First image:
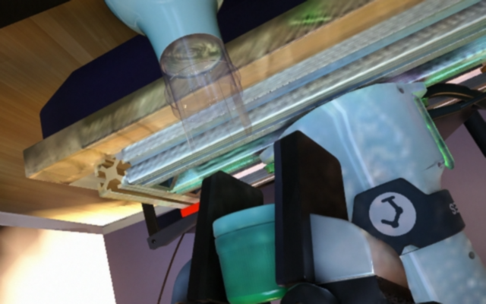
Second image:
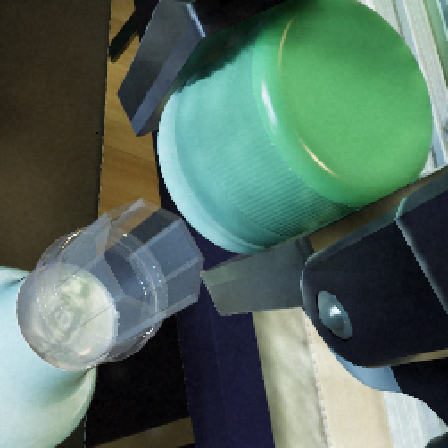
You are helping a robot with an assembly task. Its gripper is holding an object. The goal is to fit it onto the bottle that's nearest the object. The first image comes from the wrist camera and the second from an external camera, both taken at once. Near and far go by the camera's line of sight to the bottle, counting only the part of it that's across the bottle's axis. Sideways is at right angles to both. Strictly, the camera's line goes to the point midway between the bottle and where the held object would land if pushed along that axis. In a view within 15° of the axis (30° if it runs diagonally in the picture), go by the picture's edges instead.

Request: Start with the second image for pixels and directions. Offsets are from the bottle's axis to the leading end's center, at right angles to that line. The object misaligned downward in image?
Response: No
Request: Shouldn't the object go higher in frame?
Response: No
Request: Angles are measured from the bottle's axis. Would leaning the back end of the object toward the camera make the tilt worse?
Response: Yes
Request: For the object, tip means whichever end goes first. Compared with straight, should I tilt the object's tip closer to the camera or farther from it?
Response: Closer to the camera.
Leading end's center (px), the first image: (259, 214)
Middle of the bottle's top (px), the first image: (221, 140)
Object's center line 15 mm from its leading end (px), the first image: (271, 271)
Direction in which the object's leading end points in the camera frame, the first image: [-0.20, -0.92, 0.34]
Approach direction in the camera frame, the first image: [-0.33, -0.89, 0.33]
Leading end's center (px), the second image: (240, 162)
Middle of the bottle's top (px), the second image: (152, 257)
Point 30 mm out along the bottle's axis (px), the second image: (277, 168)
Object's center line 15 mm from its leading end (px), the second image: (321, 113)
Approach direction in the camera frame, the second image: [-0.43, 0.29, 0.86]
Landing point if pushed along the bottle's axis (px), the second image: (143, 236)
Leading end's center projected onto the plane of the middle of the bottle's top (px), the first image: (230, 134)
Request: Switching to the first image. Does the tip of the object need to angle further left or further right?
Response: Further left
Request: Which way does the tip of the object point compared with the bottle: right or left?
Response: Right
